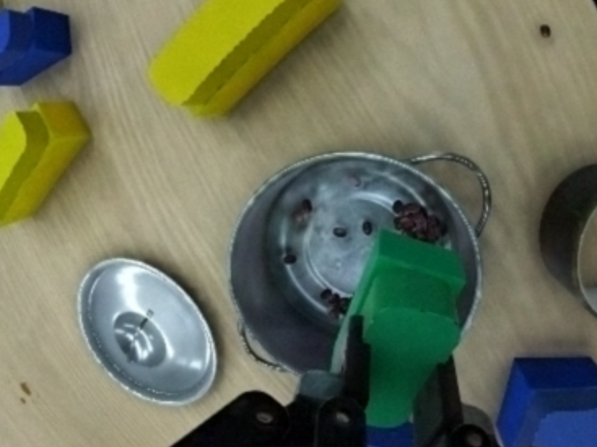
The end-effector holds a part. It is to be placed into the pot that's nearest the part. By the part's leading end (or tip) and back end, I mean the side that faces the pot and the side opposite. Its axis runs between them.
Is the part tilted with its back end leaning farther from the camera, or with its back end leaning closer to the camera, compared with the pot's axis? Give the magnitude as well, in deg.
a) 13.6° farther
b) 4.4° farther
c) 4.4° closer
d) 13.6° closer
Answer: a

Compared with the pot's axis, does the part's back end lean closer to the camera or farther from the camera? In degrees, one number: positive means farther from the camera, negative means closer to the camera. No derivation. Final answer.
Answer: 13.6

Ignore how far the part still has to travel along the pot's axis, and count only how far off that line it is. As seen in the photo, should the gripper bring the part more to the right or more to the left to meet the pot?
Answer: It should bring it more to the left.

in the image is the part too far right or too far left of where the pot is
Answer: too far right

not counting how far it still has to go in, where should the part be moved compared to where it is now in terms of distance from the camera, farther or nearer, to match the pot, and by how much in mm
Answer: farther, 2.4 mm

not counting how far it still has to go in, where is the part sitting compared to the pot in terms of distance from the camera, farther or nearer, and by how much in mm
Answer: nearer, 2.4 mm

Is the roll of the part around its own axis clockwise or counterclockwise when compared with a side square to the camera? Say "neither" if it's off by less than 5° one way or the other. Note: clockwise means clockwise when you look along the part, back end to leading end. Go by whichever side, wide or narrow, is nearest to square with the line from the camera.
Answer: clockwise

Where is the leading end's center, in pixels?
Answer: (391, 304)

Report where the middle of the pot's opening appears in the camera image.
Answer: (352, 284)

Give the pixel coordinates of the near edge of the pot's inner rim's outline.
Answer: (360, 156)

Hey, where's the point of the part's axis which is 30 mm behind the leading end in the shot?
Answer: (391, 358)

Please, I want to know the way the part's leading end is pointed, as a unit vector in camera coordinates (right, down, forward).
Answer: [-0.01, -0.48, 0.87]

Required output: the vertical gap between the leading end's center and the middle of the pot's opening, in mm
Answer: 23.4 mm

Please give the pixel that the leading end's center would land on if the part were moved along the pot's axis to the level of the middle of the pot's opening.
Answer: (390, 282)

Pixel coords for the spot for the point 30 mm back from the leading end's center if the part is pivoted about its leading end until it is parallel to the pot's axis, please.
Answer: (393, 342)
